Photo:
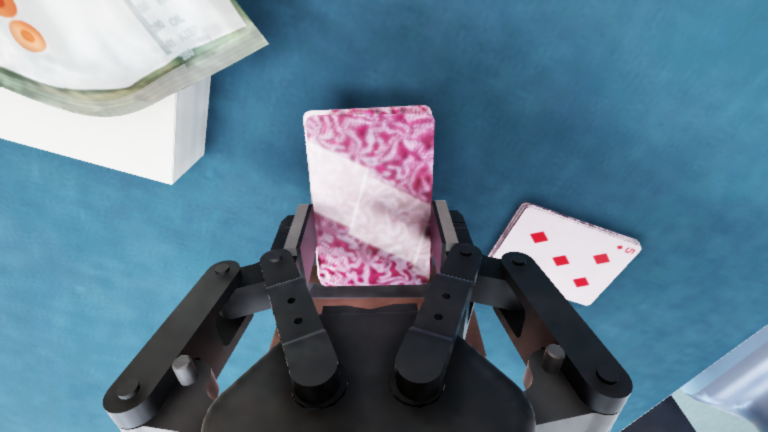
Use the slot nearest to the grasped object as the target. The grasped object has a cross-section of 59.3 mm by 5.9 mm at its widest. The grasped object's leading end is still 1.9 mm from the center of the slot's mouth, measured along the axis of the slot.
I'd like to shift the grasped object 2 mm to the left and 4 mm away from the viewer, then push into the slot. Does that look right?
No. That move goes the wrong way. Tilt the grasped object's rear end 11 degrees toward the viewer, pivoting on its leading end. Move the grasped object 2 mm to the left and 4 mm toward the viewer. Then slide it straight in.
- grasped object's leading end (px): (375, 282)
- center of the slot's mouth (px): (370, 290)
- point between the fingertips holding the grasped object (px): (373, 221)
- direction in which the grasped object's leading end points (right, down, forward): [0.03, 0.93, 0.36]
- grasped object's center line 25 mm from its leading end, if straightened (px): (374, 244)
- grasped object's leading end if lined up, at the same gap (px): (370, 287)
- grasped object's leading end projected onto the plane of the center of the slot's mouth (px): (375, 285)
